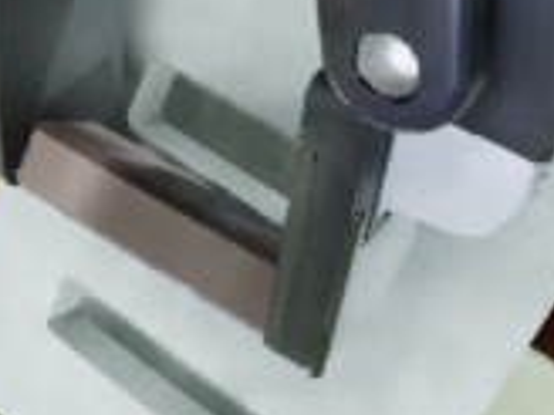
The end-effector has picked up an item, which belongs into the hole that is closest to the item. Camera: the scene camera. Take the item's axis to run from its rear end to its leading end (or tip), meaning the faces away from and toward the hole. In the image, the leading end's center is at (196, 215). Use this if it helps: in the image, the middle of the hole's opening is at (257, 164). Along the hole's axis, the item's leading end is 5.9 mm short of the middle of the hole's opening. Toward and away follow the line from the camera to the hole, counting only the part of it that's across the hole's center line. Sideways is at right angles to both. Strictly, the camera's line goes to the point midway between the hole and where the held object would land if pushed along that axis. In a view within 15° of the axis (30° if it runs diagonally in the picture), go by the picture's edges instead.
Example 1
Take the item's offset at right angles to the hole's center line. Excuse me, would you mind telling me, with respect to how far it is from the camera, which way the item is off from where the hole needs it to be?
Too far from the camera
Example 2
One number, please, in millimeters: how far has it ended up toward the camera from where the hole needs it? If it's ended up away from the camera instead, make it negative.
-7 mm
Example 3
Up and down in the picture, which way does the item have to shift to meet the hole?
Up
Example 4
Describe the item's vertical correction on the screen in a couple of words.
Move it up
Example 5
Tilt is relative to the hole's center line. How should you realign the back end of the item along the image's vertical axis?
Tilt it down
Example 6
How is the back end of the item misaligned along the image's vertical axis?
Tilted up
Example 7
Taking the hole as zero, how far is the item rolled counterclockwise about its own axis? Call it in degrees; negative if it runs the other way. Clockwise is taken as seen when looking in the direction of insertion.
4
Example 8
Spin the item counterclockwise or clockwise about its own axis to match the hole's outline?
clockwise
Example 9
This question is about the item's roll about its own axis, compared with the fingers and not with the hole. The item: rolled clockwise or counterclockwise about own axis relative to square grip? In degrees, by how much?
1 degree counterclockwise
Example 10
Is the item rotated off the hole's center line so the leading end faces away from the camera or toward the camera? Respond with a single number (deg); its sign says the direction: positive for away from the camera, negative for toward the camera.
8
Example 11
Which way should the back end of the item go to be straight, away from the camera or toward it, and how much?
Away from the camera, 8 degrees.
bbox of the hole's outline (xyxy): [123, 54, 413, 283]
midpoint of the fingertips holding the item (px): (184, 222)
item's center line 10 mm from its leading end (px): (159, 220)
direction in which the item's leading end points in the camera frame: [0.49, 0.10, 0.86]
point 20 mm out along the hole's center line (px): (173, 192)
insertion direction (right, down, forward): [0.57, -0.05, 0.82]
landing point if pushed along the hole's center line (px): (219, 206)
